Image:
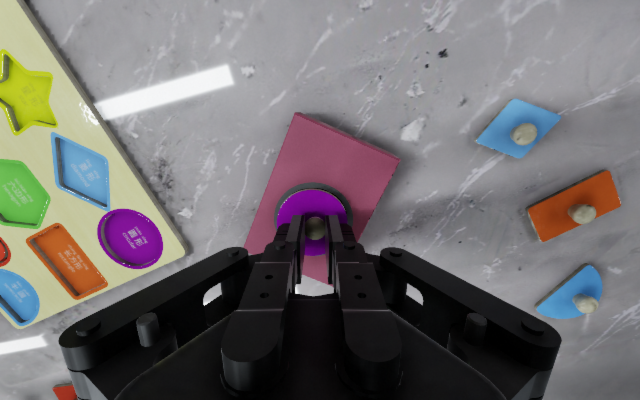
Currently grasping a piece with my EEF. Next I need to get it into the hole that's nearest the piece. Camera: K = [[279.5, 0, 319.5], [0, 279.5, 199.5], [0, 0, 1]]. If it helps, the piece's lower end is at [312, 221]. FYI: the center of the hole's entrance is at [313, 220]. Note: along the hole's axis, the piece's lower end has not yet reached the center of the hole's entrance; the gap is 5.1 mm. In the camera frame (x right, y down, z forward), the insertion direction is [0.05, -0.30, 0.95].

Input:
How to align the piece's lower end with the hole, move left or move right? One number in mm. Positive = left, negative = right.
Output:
-0.5
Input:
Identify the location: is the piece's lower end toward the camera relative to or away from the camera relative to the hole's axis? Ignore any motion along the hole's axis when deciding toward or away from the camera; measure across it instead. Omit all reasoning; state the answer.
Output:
toward
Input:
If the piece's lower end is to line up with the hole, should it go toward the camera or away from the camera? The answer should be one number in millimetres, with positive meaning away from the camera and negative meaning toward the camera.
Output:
+1.2
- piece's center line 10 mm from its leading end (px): [311, 228]
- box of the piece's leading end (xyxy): [277, 188, 346, 253]
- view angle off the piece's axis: 21°
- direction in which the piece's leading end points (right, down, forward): [-0.01, -0.29, 0.96]
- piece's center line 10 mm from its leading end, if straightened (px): [310, 228]
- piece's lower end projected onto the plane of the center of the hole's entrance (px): [312, 218]
